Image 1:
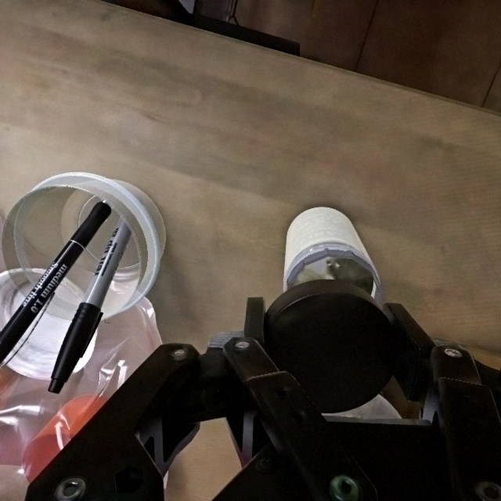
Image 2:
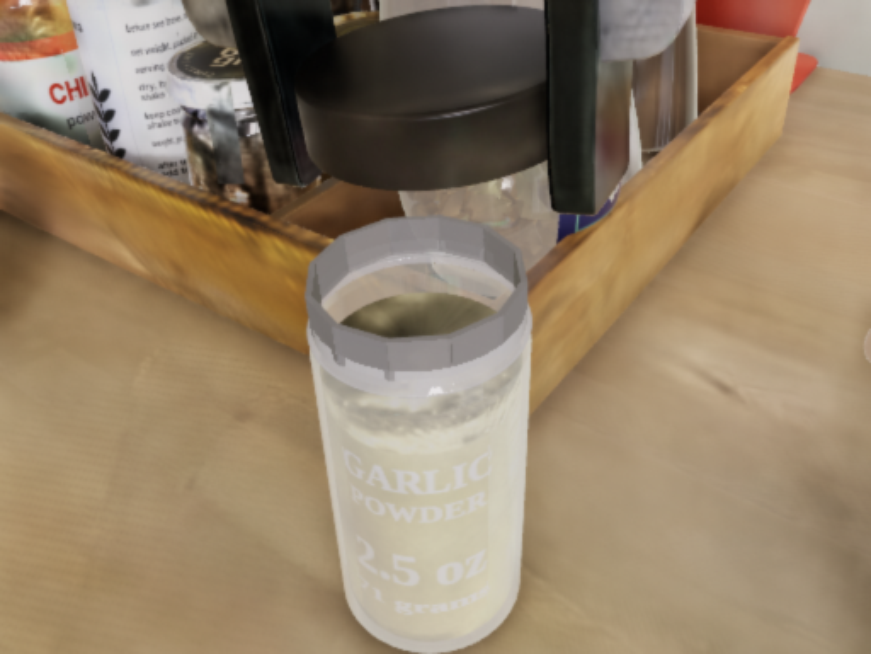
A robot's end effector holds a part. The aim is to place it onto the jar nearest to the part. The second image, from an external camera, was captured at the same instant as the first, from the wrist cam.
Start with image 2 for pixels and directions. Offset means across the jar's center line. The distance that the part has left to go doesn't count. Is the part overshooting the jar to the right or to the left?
right
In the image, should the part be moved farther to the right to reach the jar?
No
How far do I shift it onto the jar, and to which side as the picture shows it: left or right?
8.0 mm to the left
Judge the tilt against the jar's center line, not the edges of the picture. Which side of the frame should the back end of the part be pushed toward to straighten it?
Right
